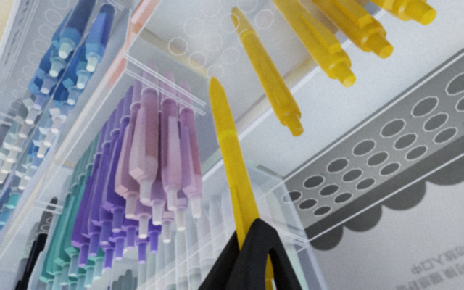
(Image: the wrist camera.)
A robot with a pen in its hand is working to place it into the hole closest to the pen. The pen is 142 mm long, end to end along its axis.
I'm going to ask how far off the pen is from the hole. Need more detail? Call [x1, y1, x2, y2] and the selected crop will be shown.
[170, 10, 270, 110]
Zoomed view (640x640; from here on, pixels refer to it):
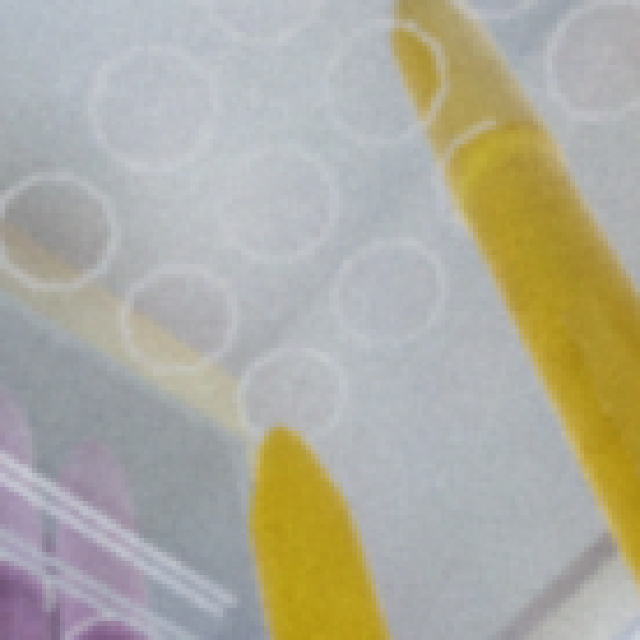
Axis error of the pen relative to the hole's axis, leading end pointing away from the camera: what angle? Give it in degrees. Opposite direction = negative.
-10
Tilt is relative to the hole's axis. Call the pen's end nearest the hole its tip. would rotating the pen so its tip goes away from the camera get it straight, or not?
yes
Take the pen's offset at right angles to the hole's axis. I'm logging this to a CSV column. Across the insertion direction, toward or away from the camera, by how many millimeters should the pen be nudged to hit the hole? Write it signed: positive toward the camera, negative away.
-2.6
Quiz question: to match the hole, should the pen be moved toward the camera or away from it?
Away from it
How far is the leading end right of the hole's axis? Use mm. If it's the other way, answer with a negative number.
-2.2
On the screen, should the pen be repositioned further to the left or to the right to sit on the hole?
It should be repositioned further to the right.
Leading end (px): (278, 432)
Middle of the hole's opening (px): (290, 397)
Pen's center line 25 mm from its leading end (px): (320, 601)
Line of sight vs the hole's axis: 32°
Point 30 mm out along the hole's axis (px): (328, 555)
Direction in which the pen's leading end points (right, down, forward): [-0.21, -0.82, 0.54]
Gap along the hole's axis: 10.1 mm
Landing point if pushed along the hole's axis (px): (267, 382)
